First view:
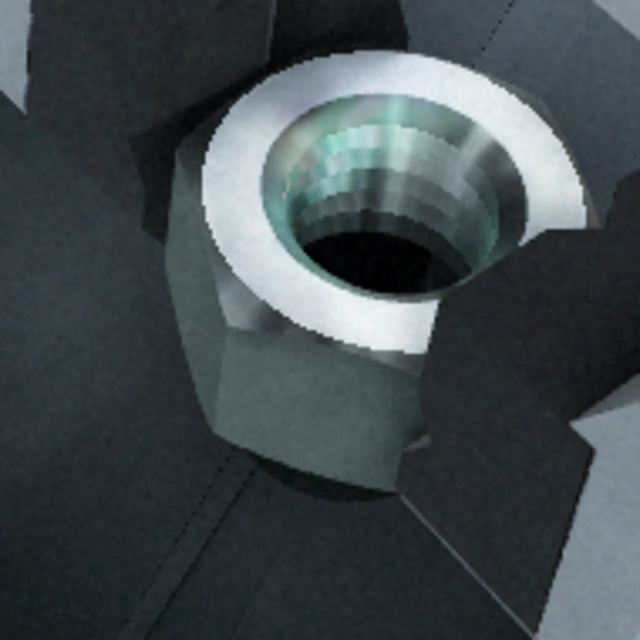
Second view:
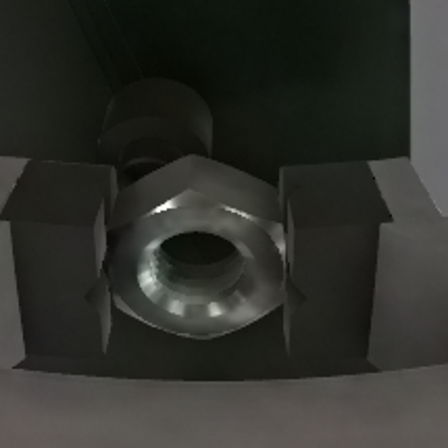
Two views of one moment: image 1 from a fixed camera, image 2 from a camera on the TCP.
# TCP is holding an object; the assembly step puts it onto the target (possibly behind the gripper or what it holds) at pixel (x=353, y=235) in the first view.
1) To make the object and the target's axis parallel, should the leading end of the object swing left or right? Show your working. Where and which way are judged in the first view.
Leading end at (368, 325)
10 mm back along its center line: (394, 196)
If it were straight, that would be at (370, 209)
The difference has a component of 23.9 px right
At about 21.19 px/mm, that's 23.9 / 21.19 = 1.1 mm
Its tail end leans asin(1.1 / 10) = 6° that way, so its leading end points left
Final answer: Right

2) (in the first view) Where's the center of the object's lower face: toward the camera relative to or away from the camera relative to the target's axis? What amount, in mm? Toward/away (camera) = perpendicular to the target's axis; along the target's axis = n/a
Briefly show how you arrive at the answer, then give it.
The first view: leading end at (368, 325), target at (353, 235)
The second view: leading end at (198, 227), target at (149, 186)
Let g be the gap along the axis, d the offset away from the first view's camera, and s the offset to the right in the first view
s ≈ 0.8 mm
In the first view it looks -4.4 mm out along the axis: 0.56 g + 0.83 d = -4.4
In the second view it looks 4.2 mm out along the axis: 0.61 g - 0.43 d - 0.66 s = 4.2
Solving: g = 2.7 mm, d = -7.1 mm
Final answer: 7.1 mm toward

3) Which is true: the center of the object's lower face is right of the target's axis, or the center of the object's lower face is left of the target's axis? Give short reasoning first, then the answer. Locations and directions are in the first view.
Leading end at (368, 325), target at (353, 235)
Gap along the axis ≈ 2.7 mm
Pushed straight on, it lands at (368, 353)
Its miss has a component of 15.9 px right
Scale that way ≈ 19.43 px/mm
Offset = 15.9 / 19.43 = 0.8 mm
Final answer: Right

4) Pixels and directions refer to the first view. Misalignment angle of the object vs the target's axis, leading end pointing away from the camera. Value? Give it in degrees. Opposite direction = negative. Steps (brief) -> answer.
If it were straight, the object would be seen about 32° from end-on
It's seen about 38° from end-on
Its tail end leans 38 - 32 = 6° away from the camera, so its leading end points toward the camera
Final answer: -6
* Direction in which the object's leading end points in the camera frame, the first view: [-0.12, 0.73, 0.67]
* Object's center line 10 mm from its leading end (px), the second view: (197, 273)
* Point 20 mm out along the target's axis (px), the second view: (132, 300)
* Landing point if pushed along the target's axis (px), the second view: (199, 213)
